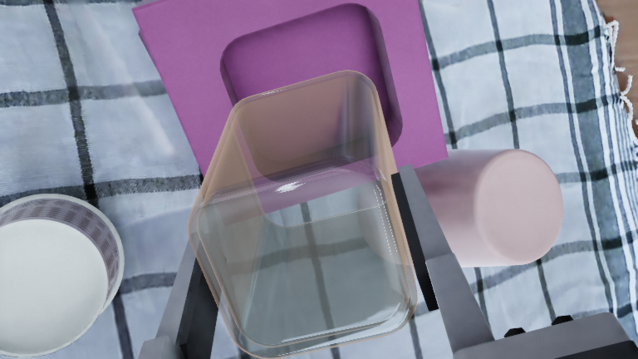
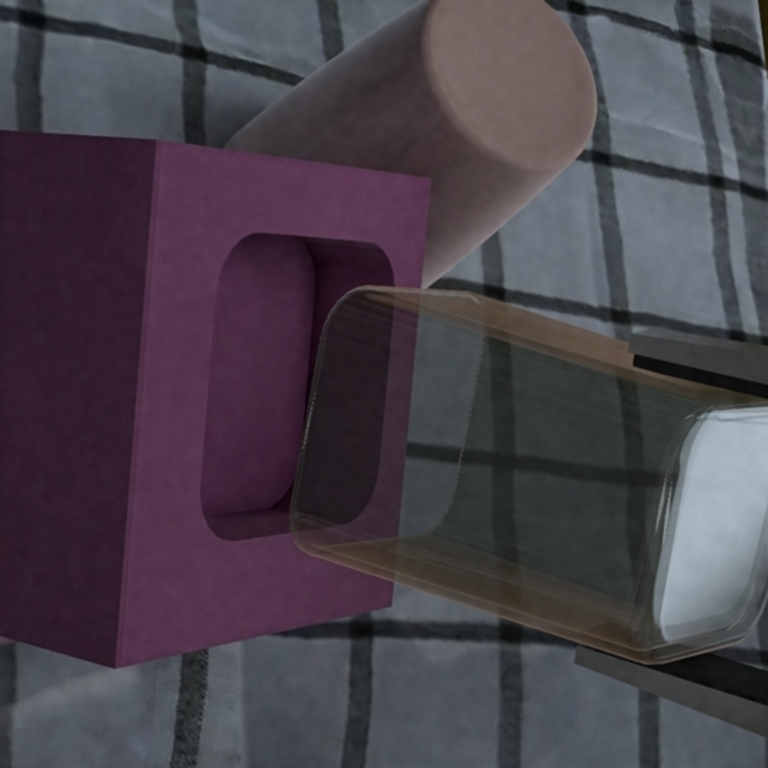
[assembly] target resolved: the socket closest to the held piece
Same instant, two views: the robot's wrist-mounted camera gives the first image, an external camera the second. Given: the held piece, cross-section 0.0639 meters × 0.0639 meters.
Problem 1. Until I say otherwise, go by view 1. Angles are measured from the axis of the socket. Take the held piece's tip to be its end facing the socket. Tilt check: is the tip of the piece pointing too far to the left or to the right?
right

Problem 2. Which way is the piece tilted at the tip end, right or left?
Right

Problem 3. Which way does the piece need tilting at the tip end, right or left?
Left

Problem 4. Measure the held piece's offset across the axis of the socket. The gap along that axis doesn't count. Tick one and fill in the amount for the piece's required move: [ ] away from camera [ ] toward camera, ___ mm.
Toward camera, 20 mm

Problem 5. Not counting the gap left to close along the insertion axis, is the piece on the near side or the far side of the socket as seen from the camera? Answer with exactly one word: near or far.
far

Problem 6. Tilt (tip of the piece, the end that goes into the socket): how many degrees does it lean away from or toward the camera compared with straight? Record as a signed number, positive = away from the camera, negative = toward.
5°

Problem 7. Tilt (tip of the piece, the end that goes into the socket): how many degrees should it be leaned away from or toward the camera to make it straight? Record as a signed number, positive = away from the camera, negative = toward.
-5°

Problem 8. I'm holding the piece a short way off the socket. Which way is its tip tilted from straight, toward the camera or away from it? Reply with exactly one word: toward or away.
away

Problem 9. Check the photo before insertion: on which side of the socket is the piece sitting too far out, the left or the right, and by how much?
The left, 7 mm

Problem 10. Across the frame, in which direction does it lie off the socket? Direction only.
left
